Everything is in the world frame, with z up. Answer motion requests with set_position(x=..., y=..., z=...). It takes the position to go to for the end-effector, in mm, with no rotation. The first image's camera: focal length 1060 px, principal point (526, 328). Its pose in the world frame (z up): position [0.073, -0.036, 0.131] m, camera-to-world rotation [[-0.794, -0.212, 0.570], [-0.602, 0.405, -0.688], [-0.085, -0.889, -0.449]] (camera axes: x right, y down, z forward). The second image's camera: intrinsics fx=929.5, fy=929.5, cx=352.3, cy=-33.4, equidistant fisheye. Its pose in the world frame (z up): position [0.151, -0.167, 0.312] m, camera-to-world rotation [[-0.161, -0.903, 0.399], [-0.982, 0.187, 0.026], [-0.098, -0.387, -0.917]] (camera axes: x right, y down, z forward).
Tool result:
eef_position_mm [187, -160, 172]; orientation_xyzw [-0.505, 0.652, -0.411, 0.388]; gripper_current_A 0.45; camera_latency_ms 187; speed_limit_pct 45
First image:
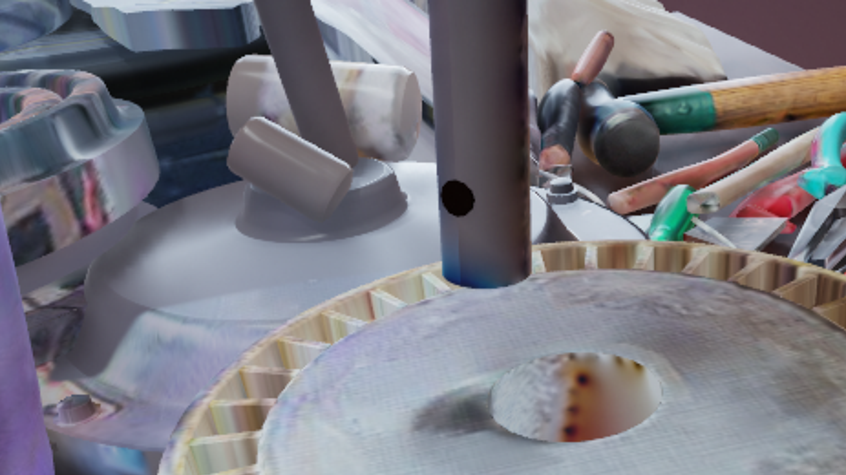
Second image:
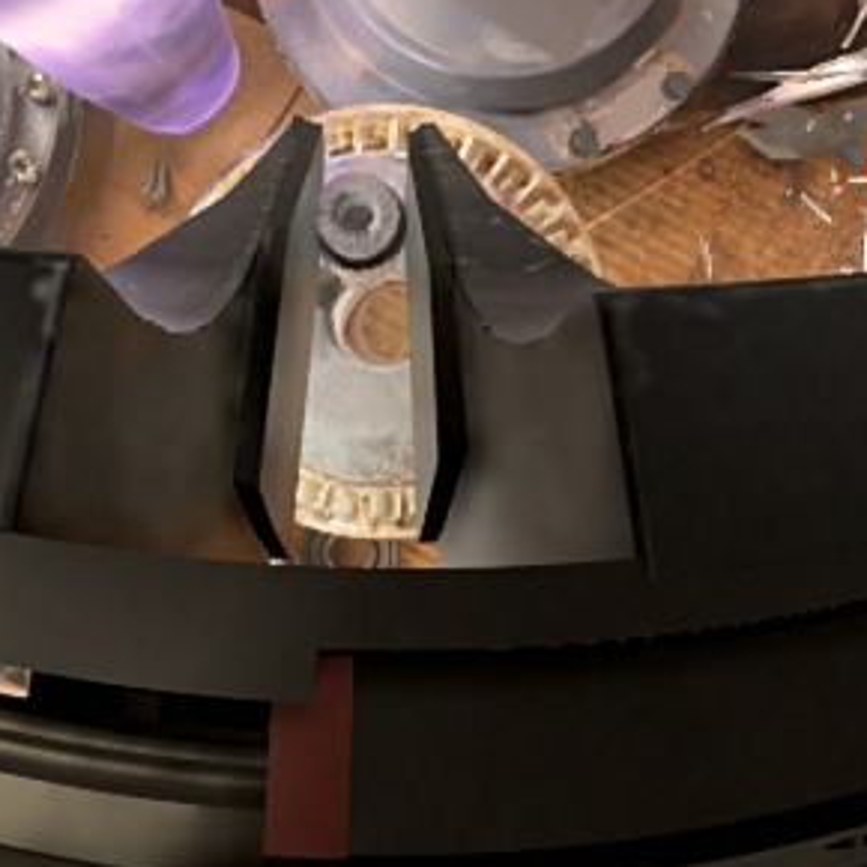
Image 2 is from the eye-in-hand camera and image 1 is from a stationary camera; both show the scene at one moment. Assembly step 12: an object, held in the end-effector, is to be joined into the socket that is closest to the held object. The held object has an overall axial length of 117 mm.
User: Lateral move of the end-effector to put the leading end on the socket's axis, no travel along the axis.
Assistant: set_position(x=172, y=-161, z=172)
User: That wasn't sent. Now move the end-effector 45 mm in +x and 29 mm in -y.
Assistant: set_position(x=232, y=-189, z=172)
